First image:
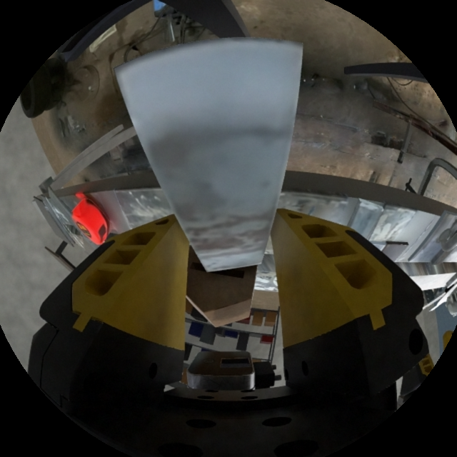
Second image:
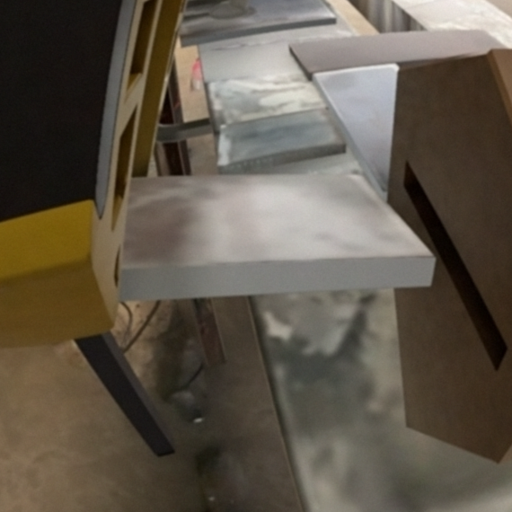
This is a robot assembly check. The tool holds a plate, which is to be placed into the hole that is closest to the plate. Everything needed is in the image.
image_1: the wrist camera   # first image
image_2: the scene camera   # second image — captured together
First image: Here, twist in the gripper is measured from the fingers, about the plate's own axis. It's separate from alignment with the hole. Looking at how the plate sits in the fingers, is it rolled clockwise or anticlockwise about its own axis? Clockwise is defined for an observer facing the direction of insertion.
Anticlockwise
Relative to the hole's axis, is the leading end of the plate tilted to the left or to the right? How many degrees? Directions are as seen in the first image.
1° right
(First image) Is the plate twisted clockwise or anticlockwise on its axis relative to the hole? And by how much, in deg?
20° anticlockwise
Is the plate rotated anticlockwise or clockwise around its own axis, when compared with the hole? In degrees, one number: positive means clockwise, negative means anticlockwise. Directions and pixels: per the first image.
-20
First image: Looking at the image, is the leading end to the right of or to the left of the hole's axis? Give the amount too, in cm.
1.3 cm right
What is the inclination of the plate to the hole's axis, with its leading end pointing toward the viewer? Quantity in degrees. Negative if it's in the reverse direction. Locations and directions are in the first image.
-10
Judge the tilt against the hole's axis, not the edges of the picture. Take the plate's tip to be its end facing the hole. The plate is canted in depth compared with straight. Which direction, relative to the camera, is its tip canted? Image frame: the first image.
Away from the camera
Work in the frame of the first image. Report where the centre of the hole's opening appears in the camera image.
(216,270)
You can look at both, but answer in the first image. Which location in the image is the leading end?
(233,265)
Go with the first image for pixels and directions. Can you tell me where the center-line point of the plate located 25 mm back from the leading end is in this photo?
(232,251)
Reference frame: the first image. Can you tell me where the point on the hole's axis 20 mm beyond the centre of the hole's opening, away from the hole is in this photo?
(212,255)
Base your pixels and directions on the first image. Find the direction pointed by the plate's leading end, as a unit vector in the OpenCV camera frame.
[0.07, 0.54, 0.84]
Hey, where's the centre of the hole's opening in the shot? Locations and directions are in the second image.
(447,251)
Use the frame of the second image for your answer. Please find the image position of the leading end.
(393,220)
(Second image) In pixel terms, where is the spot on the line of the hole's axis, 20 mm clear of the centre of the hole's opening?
(323,273)
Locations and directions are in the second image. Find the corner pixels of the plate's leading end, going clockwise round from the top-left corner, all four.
(362,174), (441,256), (435,286), (360,197)
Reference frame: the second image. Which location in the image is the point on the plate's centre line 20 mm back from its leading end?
(280,221)
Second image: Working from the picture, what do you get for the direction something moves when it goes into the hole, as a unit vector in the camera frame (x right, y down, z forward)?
[0.97, -0.18, 0.17]
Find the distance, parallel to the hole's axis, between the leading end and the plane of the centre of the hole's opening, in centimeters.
0.5 cm
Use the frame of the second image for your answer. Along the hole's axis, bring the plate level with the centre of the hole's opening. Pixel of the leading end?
(417,216)
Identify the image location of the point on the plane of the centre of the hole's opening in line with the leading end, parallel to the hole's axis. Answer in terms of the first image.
(234,268)
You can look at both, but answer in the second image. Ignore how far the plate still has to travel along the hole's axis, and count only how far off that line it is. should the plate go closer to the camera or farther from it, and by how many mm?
closer to the camera, 12 mm
